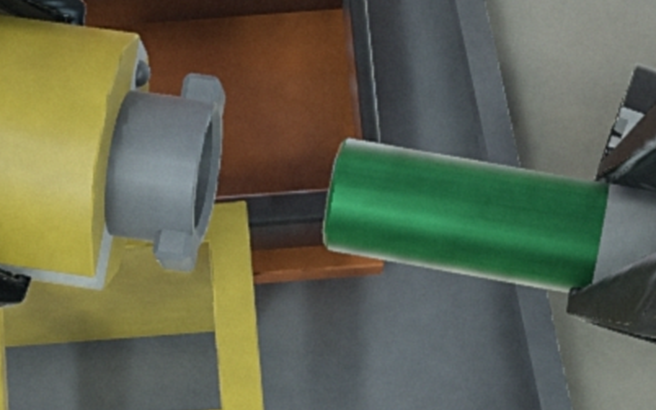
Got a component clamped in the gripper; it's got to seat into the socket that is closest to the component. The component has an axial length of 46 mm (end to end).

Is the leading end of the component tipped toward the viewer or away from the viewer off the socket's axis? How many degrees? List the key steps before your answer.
If it were straight, the component would be seen about 84° from end-on
It's seen about 85° from end-on
Its rear end leans 85 - 84 = 1° away from the viewer, so its leading end points toward the viewer
So: Toward, 1 degree
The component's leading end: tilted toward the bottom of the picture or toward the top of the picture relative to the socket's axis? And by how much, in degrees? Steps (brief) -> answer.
Leading end at [332, 193]
30 mm back along its center line: [554, 232]
If it were straight, that would be at [555, 225]
The difference has a component of 7.1 px toward the bottom of the picture
At about 7.57 px/mm, that's 7.1 / 7.57 = 0.9 mm
Its rear end leans asin(0.9 / 30) = 2° that way, so its leading end points toward the top of the picture
So: Up, 2 degrees
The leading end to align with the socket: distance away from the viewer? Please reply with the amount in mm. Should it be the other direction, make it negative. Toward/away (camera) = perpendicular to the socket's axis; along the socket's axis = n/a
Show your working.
Leading end at [332, 193], socket at [207, 175]
Gap along the axis ≈ 17.3 mm
Pushed straight in, it lands at [205, 174]
Its miss has a component of 2.1 px toward the viewer
Scale that way ≈ 1.12 px/mm
Offset = 2.1 / 1.12 = 1.9 mm
So: 1.9
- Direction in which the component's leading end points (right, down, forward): [-0.98, -0.18, 0.11]
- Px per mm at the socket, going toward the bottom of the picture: 7.4
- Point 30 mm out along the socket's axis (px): [427, 207]
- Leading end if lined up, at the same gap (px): [333, 193]
